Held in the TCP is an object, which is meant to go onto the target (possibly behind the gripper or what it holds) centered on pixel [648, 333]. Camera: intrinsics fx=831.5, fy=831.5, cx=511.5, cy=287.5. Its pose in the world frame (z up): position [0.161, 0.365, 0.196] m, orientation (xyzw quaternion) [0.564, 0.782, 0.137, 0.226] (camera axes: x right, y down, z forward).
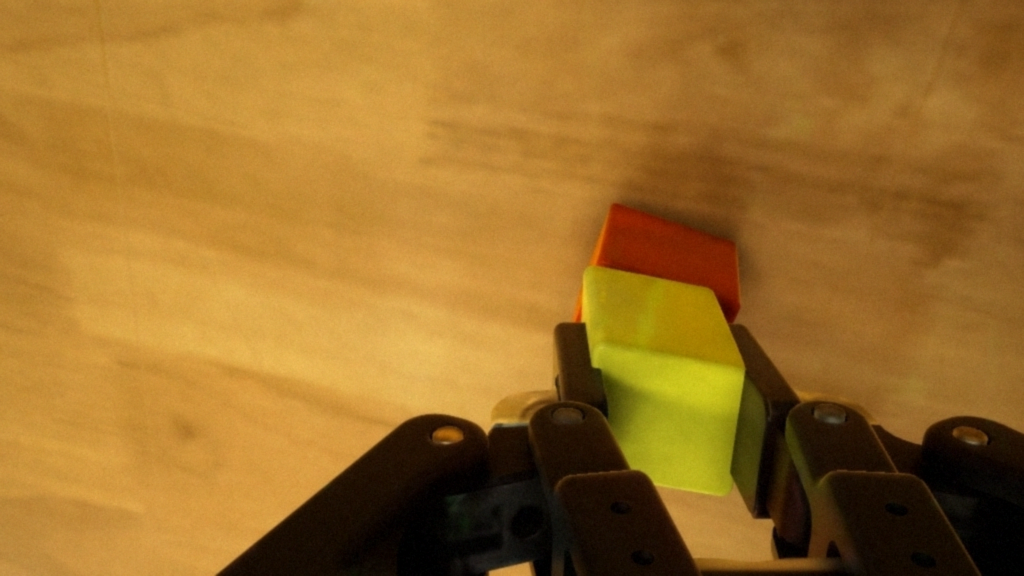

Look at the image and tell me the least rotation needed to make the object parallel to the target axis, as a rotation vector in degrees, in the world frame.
[9, 5, 0]
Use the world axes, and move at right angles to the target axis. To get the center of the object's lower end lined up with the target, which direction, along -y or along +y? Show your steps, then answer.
Move right ≈ 0.8 mm, along [-0.25, 0.97, 0.00]
Move farther from the camera ≈ 2.7 mm, along [0.97, 0.25, 0.00]
y: 0.8 × 0.97 + 2.7 × 0.25 = 1.5 mm
So: +y
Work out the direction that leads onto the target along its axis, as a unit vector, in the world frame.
[0.00, 0.00, -1.00]
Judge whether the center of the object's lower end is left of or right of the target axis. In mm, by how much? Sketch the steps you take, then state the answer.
Leading end at (644, 333), target at (648, 333)
Gap along the axis ≈ 5.0 mm
Pushed straight on, it lands at (646, 322)
Its miss has a component of 3.4 px left
Scale that way ≈ 4.52 px/mm
Offset = 3.4 / 4.52 = 0.8 mm
So: 0.8 mm left
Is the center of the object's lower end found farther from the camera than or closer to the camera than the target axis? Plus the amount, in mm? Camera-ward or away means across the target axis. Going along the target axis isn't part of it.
2.7 mm closer
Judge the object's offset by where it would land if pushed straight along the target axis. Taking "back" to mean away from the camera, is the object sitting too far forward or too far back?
too far forward
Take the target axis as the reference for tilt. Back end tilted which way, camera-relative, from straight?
Toward the camera.
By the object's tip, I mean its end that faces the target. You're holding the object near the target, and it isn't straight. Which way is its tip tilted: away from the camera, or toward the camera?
away
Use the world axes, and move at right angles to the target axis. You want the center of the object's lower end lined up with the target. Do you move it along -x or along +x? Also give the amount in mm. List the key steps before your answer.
Move right ≈ 0.8 mm, along [-0.25, 0.97, 0.00]
Move farther from the camera ≈ 2.7 mm, along [0.97, 0.25, 0.00]
x: 0.8 × -0.25 + 2.7 × 0.97 = 2.4 mm
So: 2.4 mm +x
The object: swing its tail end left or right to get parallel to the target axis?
left
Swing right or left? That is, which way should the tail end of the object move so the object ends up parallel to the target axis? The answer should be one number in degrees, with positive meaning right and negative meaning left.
-10
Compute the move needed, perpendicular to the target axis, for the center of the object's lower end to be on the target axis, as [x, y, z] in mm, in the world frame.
[2.4, 1.4, 0.0]
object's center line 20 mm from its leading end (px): (656, 383)
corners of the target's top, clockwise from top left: (598, 256), (743, 305), (694, 404), (560, 358)
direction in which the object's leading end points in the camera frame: [0.02, -0.44, 0.90]
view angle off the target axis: 31°
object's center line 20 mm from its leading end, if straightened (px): (638, 386)
